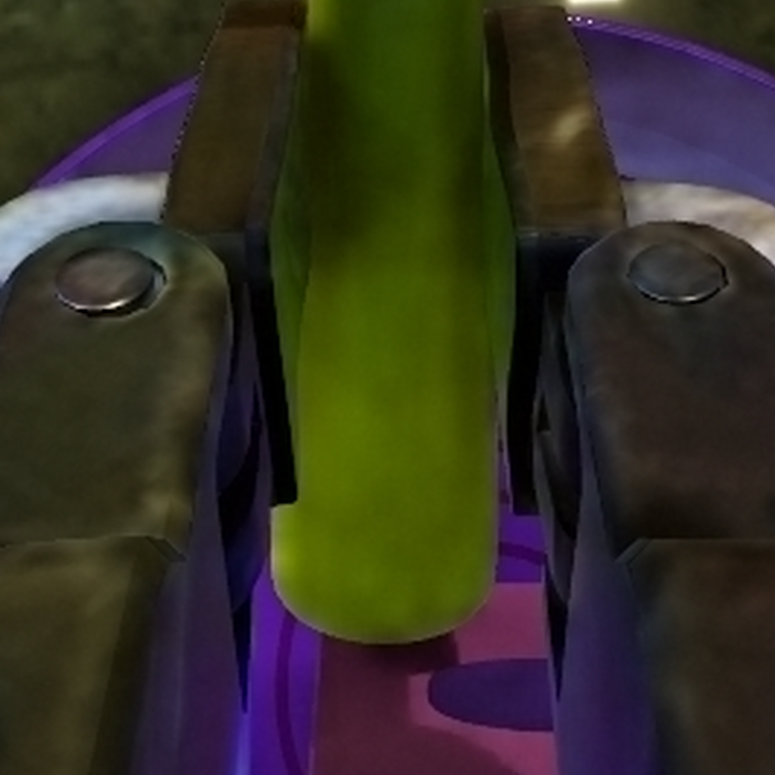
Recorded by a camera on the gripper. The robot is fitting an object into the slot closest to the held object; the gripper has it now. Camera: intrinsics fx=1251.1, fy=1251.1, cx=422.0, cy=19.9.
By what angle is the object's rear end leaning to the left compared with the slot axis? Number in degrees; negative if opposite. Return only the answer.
-1
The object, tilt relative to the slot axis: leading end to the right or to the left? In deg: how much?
Left, 1°
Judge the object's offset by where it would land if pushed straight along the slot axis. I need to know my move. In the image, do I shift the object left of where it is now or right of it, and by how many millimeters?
Right of it, 18 mm
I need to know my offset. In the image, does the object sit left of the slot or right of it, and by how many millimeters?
Left of it, 18 mm
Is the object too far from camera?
Yes
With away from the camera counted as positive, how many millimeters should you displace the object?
-2 mm
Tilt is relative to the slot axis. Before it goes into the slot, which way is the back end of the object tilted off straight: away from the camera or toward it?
The back end is tilted 20° toward the camera.
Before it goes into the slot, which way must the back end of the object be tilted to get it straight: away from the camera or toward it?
The back end must be tilted 20° away from the camera.
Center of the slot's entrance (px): (548, 693)
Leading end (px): (383, 630)
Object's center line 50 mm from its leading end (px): (392, 267)
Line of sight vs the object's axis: 35°
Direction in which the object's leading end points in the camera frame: [-0.03, 0.88, 0.48]
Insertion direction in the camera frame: [-0.03, 0.99, 0.15]
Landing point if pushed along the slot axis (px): (382, 667)
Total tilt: 20°
